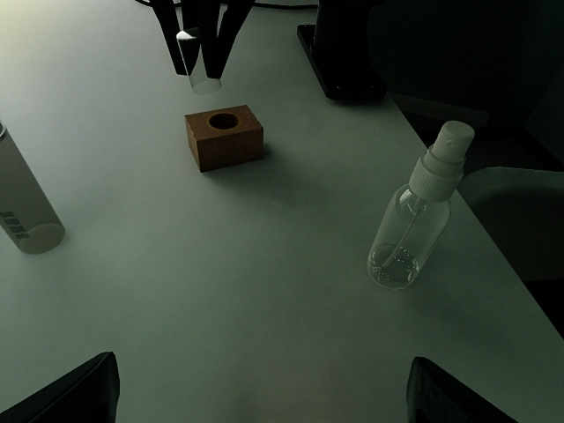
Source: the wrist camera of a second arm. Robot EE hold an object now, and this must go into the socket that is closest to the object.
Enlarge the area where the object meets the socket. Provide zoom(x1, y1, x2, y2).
zoom(120, 20, 280, 180)
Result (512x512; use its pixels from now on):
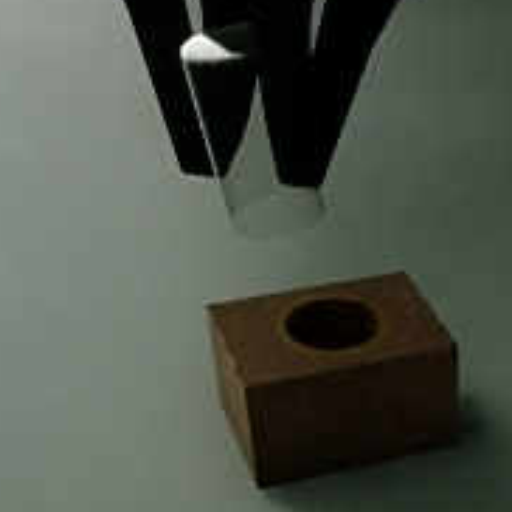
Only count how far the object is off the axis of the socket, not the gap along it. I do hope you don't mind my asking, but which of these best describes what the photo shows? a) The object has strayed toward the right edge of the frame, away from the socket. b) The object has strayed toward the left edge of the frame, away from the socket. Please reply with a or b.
b
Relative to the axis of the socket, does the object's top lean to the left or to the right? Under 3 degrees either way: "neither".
left
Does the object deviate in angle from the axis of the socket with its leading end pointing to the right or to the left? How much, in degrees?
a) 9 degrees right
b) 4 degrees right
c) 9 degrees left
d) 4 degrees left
a
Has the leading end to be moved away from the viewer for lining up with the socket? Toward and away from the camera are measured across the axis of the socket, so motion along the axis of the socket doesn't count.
no
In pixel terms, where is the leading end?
[277, 215]
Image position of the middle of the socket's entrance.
[332, 323]
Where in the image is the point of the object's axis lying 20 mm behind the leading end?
[256, 134]
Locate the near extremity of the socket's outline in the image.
[335, 350]
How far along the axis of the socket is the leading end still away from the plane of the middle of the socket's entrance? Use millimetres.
27 mm
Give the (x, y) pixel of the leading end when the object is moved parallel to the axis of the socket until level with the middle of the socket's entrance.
[287, 312]
